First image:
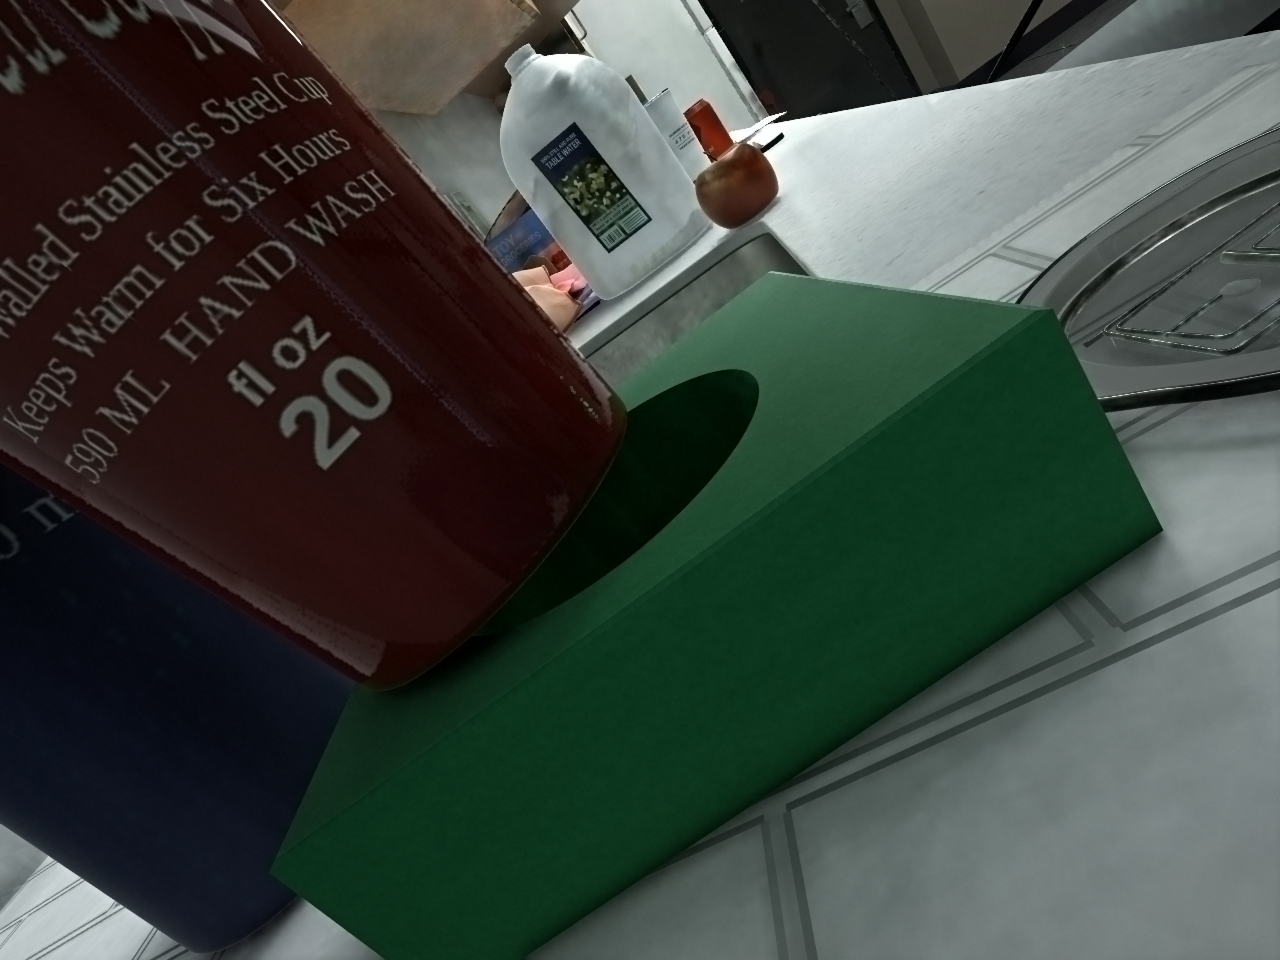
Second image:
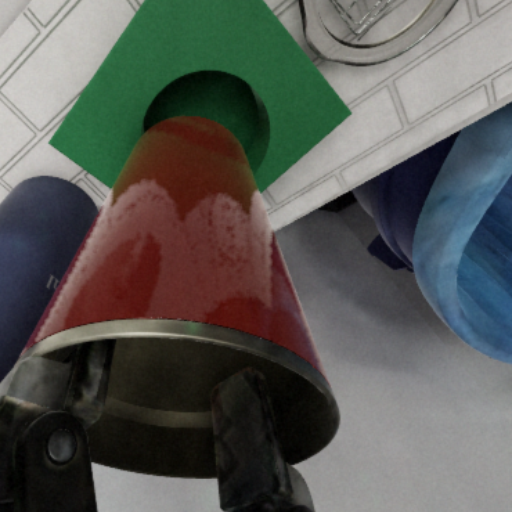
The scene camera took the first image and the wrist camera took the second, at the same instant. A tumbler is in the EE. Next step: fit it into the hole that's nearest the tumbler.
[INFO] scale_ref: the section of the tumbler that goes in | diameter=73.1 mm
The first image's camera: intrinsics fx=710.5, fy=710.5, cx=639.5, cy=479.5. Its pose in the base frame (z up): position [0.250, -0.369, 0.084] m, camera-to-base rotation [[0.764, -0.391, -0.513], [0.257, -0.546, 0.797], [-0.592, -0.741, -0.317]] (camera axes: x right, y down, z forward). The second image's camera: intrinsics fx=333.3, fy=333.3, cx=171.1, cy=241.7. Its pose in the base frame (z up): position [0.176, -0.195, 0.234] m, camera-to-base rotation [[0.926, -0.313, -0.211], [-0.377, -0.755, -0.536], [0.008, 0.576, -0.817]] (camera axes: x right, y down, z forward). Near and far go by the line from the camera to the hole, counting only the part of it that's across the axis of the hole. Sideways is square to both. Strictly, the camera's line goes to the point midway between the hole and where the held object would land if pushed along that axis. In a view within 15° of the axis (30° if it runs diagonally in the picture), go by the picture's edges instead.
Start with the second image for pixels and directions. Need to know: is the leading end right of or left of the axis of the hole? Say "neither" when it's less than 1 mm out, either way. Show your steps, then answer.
Leading end at (187, 173), hole at (205, 141)
Gap along the axis ≈ 4.8 mm
Pushed straight in, it lands at (187, 170)
Its miss has a component of 22.5 px left
Scale that way ≈ 1.7 px/mm
Offset = 22.5 / 1.7 = 13.2 mm
Answer: Left
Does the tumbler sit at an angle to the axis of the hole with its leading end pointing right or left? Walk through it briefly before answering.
Leading end at (187, 173)
50 mm back along its center line: (183, 224)
If it were straight, that would be at (193, 216)
The difference has a component of 10.6 px left
At about 2.1 px/mm, that's 10.6 / 2.1 = 5.0 mm
Its back end leans asin(5.0 / 50) = 6° that way, so its leading end points right
Answer: Right
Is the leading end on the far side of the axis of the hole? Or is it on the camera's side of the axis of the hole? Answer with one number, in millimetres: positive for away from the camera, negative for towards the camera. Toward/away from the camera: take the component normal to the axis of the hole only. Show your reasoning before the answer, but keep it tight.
The second image: leading end at (187, 173), hole at (205, 141)
The first image: leading end at (501, 538), hole at (595, 489)
Let g be the gap along the axis, d the offset away from the second image's camera, and s the offset to the right in the second image
s ≈ -13.2 mm
In the second image it looks 14.2 mm out along the axis: 0.33 g + 0.94 d + 0.09 s = 14.2
In the first image it looks 4.4 mm out along the axis: 0.96 g - 0.2 d - 0.21 s = 4.4
Solving: g = 4.8 mm, d = 14.7 mm
Answer: 14.7
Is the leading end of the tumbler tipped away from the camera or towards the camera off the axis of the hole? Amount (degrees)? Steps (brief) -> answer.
Leading end at (187, 173)
50 mm back along its center line: (183, 224)
If it were straight, that would be at (193, 216)
The difference has a component of 6.2 px away from the camera
At about 1.8 px/mm, that's 6.2 / 1.8 = 3.4 mm
Its back end leans asin(3.4 / 50) = 4° that way, so its leading end points towards the camera
Answer: 4° towards
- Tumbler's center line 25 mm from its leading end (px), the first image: (397, 449)
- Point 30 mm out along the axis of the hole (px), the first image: (494, 367)
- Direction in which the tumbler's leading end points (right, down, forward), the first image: [0.69, 0.66, 0.30]
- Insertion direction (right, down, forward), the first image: [0.59, 0.74, 0.32]
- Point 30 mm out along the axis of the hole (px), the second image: (210, 161)
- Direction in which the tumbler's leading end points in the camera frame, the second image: [0.08, -0.64, 0.76]
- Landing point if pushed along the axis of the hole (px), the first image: (517, 555)
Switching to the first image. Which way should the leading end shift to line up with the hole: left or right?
Right
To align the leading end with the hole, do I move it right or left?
Right
